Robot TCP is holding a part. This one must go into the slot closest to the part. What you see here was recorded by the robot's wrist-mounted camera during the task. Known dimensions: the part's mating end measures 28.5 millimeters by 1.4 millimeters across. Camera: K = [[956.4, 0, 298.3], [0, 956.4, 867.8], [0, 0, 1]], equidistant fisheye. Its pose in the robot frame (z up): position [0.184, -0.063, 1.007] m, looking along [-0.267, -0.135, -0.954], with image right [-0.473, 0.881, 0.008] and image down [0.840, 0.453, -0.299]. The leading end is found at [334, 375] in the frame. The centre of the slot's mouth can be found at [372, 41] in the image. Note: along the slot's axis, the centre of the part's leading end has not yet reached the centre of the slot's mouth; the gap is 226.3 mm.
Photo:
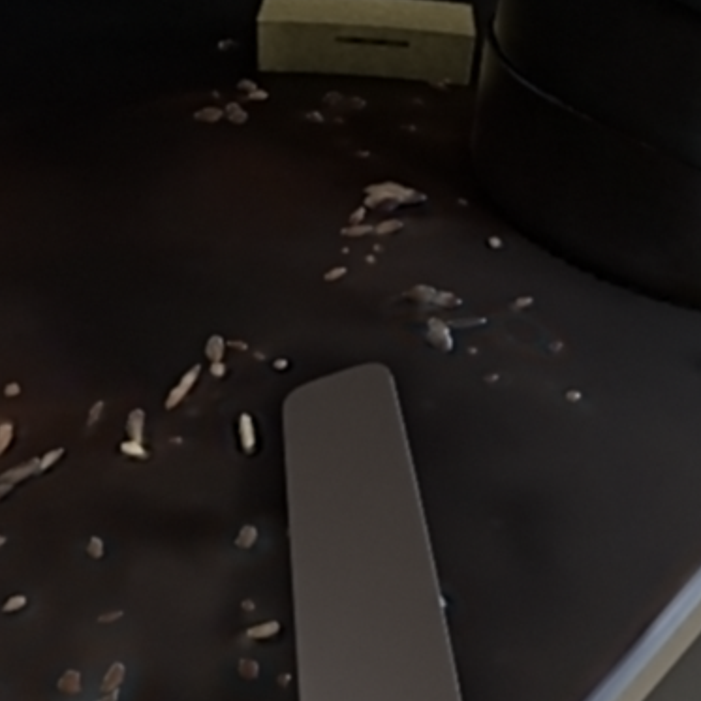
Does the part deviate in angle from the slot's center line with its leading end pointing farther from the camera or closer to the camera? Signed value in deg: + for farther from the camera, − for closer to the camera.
9
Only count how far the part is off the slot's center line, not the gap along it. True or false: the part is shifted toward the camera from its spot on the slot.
True
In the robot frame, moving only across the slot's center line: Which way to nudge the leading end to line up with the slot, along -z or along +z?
-z
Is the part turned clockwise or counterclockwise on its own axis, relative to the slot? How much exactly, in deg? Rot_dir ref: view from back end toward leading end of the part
Counterclockwise, 23°
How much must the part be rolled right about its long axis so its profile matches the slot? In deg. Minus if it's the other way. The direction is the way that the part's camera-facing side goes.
23
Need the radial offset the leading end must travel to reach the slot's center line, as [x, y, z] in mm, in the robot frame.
[-1.0, 2.4, -2.3]
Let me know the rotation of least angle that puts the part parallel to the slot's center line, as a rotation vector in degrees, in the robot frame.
[-4, 8, -8]
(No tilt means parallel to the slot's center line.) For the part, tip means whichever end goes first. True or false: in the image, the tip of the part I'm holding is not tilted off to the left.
False
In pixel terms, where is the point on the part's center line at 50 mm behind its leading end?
[352, 503]
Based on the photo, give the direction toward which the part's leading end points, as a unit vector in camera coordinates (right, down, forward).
[-0.05, -0.90, 0.44]
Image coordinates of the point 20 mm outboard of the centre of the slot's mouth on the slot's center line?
[370, 59]
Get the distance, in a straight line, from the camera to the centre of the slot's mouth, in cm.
44.4 cm
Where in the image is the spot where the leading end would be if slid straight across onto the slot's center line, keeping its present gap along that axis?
[344, 382]
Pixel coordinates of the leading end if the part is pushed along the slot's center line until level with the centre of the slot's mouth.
[366, 36]
